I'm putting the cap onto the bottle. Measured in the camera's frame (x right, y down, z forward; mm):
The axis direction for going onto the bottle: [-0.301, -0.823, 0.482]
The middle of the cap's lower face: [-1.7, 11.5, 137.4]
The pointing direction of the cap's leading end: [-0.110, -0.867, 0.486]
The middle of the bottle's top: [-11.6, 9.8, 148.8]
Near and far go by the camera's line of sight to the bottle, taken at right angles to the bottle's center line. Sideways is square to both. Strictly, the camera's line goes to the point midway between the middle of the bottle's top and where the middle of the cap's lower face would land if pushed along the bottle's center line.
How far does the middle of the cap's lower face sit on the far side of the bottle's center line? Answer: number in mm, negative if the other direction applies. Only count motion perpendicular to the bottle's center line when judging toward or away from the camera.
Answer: -8.2

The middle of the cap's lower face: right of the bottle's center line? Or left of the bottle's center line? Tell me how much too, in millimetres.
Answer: 8.2 mm right

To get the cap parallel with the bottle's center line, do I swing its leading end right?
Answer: no
